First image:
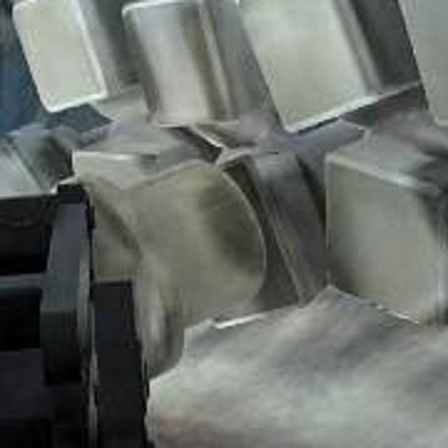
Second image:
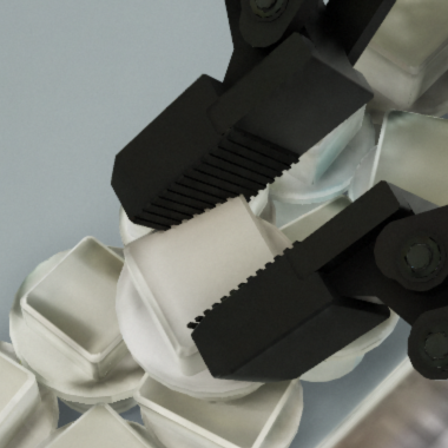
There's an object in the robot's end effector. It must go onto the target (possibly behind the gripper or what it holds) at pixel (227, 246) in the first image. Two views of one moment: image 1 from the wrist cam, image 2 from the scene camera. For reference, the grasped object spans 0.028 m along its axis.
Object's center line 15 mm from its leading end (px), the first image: (127, 271)
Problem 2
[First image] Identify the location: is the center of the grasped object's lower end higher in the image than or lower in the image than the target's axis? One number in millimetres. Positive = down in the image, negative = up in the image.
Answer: -2
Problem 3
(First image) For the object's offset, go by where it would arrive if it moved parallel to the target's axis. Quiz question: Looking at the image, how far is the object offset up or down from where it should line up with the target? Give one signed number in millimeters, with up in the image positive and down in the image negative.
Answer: +2 mm
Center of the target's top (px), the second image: (223, 372)
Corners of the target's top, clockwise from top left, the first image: (153, 188), (246, 153), (307, 308), (210, 332)
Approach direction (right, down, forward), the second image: [0.00, 0.38, 0.92]
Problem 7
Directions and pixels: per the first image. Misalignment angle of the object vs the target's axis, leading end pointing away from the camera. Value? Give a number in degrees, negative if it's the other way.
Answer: -10
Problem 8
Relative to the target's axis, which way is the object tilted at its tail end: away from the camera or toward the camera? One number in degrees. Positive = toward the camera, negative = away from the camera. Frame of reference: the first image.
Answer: -10
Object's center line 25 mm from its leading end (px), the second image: (211, 280)
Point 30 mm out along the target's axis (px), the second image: (229, 268)
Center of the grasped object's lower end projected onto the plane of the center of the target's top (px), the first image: (235, 222)
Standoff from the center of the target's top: 2 mm
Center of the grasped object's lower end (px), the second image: (218, 341)
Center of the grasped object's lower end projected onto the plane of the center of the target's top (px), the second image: (218, 347)
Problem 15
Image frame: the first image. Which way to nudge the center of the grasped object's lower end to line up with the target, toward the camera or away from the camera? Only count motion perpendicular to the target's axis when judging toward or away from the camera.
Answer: Away
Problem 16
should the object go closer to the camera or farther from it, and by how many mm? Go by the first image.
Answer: farther from the camera, 3 mm
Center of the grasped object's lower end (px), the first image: (224, 227)
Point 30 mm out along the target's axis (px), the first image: (47, 326)
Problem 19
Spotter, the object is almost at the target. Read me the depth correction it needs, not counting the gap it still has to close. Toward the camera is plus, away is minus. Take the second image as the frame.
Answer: +4 mm
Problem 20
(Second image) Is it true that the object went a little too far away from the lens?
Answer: Yes
